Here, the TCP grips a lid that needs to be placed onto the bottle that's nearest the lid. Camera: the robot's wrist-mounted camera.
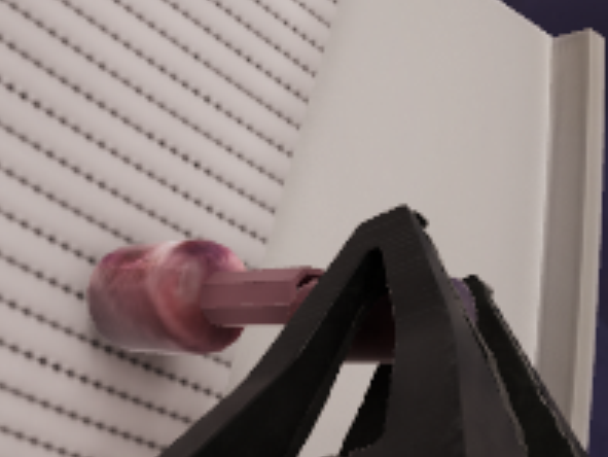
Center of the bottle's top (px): (312, 296)
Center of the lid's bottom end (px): (315, 322)
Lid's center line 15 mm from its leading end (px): (372, 321)
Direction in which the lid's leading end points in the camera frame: [-0.73, 0.19, 0.66]
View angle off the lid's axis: 44 deg
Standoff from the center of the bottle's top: 4.3 mm
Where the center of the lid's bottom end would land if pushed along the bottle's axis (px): (300, 322)
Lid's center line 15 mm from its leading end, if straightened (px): (372, 321)

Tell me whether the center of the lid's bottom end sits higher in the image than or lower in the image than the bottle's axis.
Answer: Lower

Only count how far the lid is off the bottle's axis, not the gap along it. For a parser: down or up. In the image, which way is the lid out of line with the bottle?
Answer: down

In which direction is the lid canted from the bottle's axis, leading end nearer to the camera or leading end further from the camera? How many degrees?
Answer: Nearer, 1 deg

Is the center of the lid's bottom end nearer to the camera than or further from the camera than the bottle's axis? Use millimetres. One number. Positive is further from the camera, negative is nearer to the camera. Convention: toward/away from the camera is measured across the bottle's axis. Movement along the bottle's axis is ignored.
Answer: -3.5

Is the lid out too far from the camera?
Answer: No
